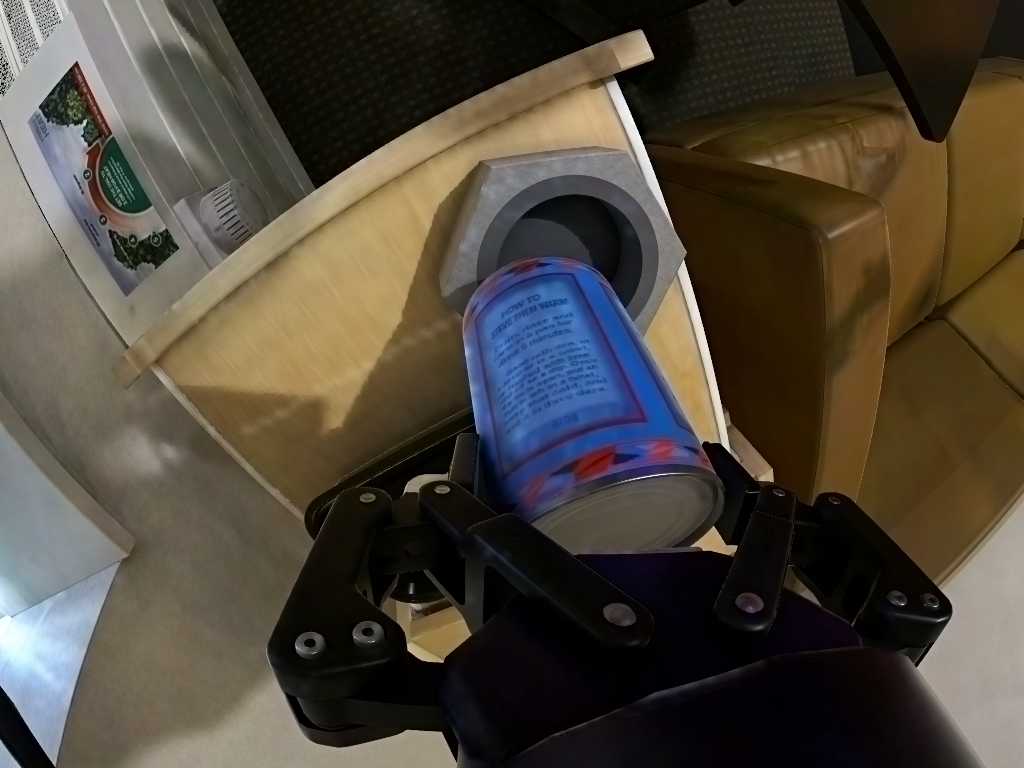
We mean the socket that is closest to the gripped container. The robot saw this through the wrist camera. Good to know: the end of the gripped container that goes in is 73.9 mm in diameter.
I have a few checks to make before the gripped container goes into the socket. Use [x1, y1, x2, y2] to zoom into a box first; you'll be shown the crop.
[290, 70, 800, 580]
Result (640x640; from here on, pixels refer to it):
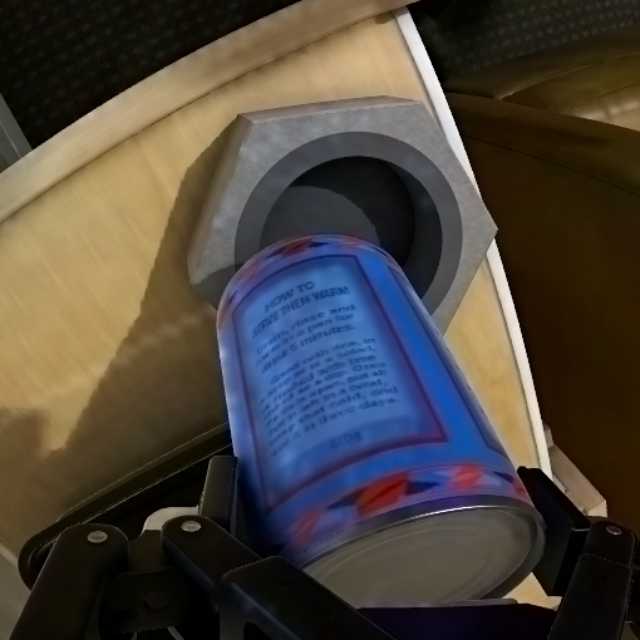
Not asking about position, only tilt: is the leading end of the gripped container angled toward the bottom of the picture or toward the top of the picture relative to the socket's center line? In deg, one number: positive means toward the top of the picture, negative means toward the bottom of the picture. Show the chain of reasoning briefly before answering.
Leading end at (314, 317)
50 mm back along its center line: (348, 413)
If it were straight, that would be at (354, 385)
The difference has a component of 30.5 px toward the bottom of the picture
At about 2.78 px/mm, that's 30.5 / 2.78 = 11.0 mm
Its rear end leans asin(11.0 / 50) = 13° that way, so its leading end points toward the top of the picture
Final answer: 13
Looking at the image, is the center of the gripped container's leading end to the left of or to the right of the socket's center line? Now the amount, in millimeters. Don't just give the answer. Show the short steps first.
Leading end at (314, 317), socket at (354, 251)
Gap along the axis ≈ 24.8 mm
Pushed straight in, it lands at (300, 293)
Its miss has a component of 52.9 px to the left
Scale that way ≈ 2.36 px/mm
Offset = 52.9 / 2.36 = 22.4 mm
Final answer: 22.4 mm left
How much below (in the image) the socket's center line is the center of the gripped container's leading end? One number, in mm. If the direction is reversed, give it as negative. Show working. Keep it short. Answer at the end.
Leading end at (314, 317), socket at (354, 251)
Gap along the axis ≈ 24.8 mm
Pushed straight in, it lands at (300, 293)
Its miss has a component of 39.5 px toward the bottom of the picture
Scale that way ≈ 2.29 px/mm
Offset = 39.5 / 2.29 = 17.2 mm
Final answer: 17.2
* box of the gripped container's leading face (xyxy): [216, 230, 408, 389]
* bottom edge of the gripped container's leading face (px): (307, 389)
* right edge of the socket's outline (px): (441, 249)
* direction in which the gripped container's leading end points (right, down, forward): [-0.17, -0.69, 0.70]
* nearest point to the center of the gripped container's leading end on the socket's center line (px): (374, 271)
